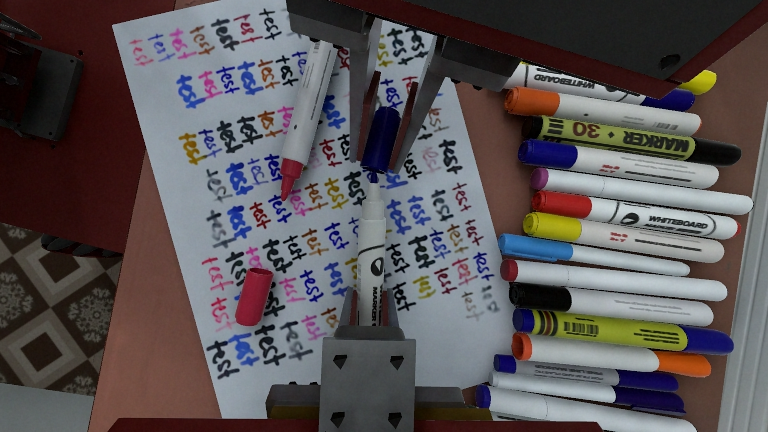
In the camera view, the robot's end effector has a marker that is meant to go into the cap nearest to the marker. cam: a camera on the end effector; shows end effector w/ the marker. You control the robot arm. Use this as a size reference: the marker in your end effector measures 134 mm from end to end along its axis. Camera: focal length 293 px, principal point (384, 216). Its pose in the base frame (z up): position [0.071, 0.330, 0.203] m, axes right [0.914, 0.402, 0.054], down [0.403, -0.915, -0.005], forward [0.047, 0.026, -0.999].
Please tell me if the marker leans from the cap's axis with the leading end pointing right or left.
left

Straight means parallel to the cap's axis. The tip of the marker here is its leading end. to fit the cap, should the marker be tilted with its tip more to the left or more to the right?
right

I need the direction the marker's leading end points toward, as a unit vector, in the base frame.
[-0.36, 0.91, 0.20]

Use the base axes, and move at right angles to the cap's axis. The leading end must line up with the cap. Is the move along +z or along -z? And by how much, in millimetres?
Unclear from this view: probably between 6.0 mm -z and 9.0 mm +z. A closer look or another angle would help.

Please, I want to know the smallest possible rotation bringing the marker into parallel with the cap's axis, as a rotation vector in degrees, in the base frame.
[-11, -2, -13]

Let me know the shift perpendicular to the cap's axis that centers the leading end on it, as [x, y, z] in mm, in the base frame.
[-0.6, -0.1, -1.0]

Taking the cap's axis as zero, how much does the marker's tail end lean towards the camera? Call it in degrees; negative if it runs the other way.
-11.1

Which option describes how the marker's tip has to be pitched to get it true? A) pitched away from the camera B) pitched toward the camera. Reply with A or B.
A

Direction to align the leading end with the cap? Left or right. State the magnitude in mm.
0.6 mm left

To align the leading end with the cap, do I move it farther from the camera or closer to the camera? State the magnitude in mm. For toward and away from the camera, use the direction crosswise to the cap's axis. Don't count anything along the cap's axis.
Hard to tell from this view: somewhere between 12.0 mm closer and 4.0 mm farther. A closer look or another angle would help.

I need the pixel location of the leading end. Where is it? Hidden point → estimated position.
(374, 170)

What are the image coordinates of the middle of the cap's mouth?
(373, 170)

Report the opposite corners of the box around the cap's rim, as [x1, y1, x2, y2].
[361, 166, 384, 173]

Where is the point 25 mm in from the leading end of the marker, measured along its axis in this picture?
(372, 214)

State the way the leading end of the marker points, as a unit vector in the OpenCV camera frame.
[0.05, -0.98, -0.19]

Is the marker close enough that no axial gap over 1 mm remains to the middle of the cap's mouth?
yes

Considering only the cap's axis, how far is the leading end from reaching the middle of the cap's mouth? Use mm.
0.3 mm

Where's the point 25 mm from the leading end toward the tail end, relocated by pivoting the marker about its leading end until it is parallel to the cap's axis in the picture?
(362, 213)

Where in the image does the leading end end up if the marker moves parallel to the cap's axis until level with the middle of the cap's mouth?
(374, 170)
